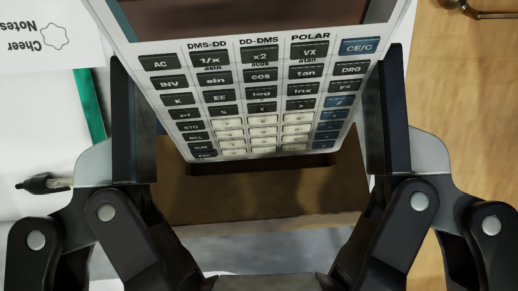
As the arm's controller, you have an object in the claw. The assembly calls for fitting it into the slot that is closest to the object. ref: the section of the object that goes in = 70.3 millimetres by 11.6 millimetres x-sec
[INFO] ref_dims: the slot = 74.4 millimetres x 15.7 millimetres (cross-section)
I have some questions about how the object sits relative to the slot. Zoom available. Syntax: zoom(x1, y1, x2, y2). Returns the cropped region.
zoom(80, 0, 370, 290)
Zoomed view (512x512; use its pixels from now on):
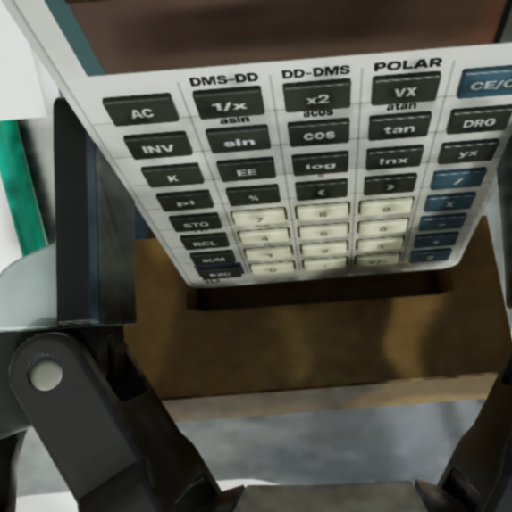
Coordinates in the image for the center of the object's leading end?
(322, 260)
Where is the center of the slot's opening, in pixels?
(318, 277)
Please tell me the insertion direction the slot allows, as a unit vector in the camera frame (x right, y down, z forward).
[0.00, 0.42, 0.91]
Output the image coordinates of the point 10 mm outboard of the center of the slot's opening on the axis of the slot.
(318, 262)
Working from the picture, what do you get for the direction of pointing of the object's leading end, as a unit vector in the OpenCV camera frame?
[0.03, 0.35, 0.94]
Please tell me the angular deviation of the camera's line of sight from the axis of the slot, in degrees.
23
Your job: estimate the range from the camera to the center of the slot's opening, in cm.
19.5 cm
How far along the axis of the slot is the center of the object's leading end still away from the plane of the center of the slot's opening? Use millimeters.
12.1 mm
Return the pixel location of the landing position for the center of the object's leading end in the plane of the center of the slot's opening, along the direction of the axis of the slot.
(321, 278)
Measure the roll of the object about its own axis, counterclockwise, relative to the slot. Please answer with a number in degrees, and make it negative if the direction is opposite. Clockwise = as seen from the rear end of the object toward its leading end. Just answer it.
0
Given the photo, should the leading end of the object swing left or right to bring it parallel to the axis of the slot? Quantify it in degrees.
2 degrees left
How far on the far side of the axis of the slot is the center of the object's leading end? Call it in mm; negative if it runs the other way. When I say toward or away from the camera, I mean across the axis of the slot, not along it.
-0.3
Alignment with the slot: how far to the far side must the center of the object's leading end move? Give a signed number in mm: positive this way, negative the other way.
0.3
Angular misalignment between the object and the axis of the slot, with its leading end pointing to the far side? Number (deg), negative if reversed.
5
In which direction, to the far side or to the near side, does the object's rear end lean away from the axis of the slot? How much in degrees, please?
5 degrees to the near side
